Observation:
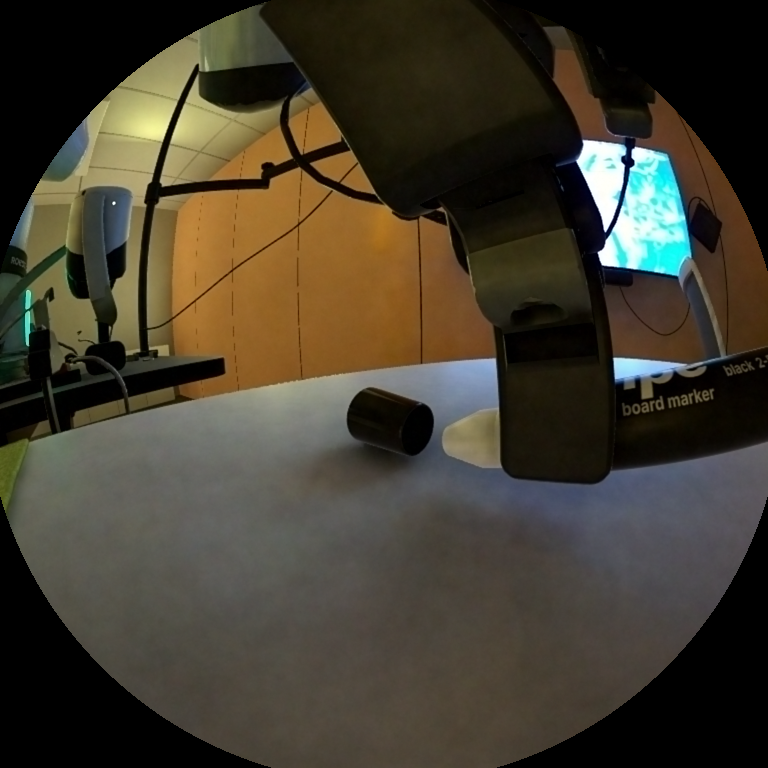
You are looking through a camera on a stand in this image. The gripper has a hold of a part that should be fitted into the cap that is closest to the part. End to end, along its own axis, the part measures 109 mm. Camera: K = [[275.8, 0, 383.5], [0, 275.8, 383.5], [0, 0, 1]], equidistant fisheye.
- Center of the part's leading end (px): [450, 440]
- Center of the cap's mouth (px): [418, 430]
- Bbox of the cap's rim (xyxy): [402, 406, 432, 453]
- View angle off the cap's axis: 55 deg
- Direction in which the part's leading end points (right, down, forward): [-0.70, 0.16, 0.69]
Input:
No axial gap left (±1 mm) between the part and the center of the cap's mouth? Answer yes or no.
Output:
No
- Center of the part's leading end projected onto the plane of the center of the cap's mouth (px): [414, 429]
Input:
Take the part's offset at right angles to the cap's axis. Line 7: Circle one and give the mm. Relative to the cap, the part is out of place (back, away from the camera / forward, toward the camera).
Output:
Forward, toward the camera, 1.9 mm
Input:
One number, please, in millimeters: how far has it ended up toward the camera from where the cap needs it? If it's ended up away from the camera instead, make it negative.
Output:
+1.9 mm
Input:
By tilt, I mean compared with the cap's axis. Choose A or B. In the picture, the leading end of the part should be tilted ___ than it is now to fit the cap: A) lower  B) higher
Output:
B
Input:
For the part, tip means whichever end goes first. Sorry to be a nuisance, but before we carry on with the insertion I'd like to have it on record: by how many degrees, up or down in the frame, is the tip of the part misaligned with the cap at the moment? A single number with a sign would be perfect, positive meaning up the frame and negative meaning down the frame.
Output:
-16°
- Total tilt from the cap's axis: 17 deg
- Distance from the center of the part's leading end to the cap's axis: 1.9 mm
